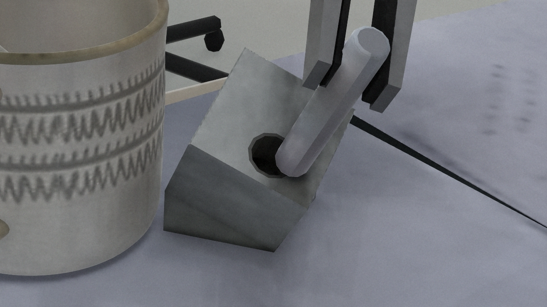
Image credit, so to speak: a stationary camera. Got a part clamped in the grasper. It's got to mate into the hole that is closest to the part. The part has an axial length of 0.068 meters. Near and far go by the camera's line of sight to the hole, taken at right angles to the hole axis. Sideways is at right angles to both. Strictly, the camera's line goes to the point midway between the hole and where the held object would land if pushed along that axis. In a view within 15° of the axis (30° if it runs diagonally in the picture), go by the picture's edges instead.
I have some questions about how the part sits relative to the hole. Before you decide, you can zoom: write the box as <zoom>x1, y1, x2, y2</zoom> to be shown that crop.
<zoom>210, 100, 340, 230</zoom>
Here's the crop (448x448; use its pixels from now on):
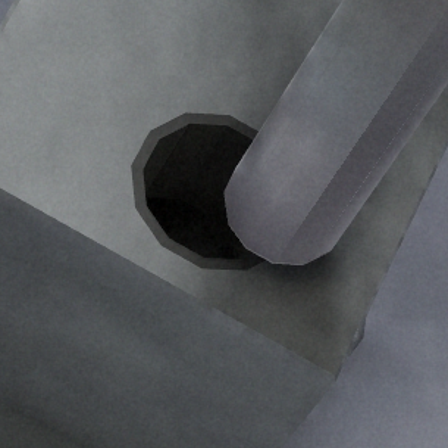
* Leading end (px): x=278, y=217
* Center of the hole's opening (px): x=215, y=190
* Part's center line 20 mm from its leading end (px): x=351, y=106
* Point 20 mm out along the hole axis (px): x=281, y=93
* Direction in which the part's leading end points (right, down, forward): [-0.32, 0.51, 0.80]
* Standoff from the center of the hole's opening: 2 mm
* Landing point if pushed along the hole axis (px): x=272, y=225

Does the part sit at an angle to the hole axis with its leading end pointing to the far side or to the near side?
Near side

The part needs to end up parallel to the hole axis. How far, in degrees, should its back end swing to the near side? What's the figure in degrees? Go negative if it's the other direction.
5

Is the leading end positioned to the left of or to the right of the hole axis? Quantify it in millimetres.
6 mm right

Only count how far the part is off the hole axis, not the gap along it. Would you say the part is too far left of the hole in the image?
No
